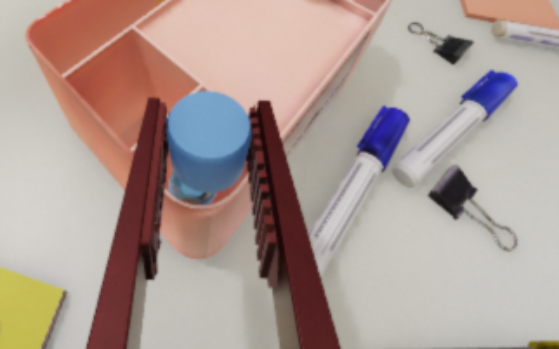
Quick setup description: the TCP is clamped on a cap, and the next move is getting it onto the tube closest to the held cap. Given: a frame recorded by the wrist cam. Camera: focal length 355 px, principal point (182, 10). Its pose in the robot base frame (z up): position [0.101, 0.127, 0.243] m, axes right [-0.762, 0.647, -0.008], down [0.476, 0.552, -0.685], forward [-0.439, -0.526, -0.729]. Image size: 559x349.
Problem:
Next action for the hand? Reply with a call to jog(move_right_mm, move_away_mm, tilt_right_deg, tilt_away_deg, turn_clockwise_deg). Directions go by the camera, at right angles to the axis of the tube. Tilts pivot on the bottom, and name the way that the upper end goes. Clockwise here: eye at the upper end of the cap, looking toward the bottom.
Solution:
jog(-4.8, 8.8, 2, -12, 0)

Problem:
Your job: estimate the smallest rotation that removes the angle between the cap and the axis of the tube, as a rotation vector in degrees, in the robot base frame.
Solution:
[-10, 8, 0]

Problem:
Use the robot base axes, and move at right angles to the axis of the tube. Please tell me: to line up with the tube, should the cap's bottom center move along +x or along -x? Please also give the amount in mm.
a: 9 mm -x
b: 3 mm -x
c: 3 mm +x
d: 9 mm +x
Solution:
b

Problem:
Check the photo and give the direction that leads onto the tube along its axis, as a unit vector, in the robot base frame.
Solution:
[0.00, 0.00, -1.00]

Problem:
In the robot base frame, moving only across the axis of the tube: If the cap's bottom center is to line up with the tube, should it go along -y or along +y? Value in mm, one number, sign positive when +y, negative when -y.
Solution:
-10

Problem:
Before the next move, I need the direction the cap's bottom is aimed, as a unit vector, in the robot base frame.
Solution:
[0.13, 0.17, -0.98]

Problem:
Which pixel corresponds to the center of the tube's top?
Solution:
(194, 175)

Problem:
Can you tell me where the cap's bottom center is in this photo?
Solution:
(207, 159)

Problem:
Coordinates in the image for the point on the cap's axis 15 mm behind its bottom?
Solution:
(208, 133)

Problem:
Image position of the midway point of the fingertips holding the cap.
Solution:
(208, 123)

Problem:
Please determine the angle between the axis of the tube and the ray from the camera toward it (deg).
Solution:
18

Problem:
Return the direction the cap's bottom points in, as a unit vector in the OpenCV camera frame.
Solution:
[0.02, 0.82, 0.57]

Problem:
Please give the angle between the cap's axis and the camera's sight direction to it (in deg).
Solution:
33

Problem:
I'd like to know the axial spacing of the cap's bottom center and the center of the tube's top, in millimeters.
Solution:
45

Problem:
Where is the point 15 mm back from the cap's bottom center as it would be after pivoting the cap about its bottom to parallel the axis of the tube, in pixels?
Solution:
(209, 142)

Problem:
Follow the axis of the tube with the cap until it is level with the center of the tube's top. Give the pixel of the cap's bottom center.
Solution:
(202, 197)

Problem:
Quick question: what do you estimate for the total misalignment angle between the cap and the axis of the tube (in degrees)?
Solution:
12
